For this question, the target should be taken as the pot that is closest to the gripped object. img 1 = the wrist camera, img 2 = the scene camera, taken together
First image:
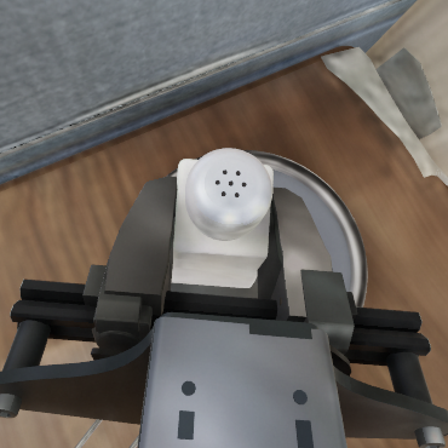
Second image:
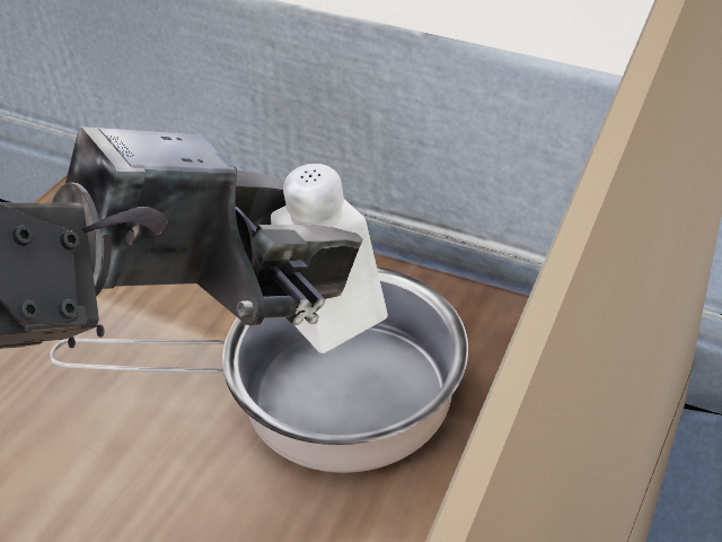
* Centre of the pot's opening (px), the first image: (247, 260)
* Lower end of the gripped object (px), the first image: (212, 244)
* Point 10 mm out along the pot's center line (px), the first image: (251, 255)
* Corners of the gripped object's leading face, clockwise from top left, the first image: (174, 201), (255, 207), (251, 289), (167, 282)
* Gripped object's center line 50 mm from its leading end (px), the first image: (222, 210)
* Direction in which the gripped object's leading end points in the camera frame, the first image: [-0.02, 0.23, 0.97]
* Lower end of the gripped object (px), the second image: (334, 314)
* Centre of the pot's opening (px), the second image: (344, 346)
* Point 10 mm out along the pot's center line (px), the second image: (343, 329)
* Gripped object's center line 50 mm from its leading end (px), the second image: (318, 224)
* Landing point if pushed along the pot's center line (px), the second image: (334, 320)
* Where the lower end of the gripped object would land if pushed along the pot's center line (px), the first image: (211, 246)

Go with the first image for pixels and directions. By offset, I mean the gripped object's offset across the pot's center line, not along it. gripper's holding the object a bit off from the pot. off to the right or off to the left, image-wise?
to the left

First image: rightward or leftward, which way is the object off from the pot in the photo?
leftward

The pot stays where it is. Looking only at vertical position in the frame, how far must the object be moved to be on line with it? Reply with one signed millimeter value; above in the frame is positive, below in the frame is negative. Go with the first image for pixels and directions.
-5.8 mm

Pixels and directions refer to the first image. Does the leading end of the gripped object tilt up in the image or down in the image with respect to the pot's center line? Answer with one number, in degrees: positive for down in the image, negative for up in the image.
-3

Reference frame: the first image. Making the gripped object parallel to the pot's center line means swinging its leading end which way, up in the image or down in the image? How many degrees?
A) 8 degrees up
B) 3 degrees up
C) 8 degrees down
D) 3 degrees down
D

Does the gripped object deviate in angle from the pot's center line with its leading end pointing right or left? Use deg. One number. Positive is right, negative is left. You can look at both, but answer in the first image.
1
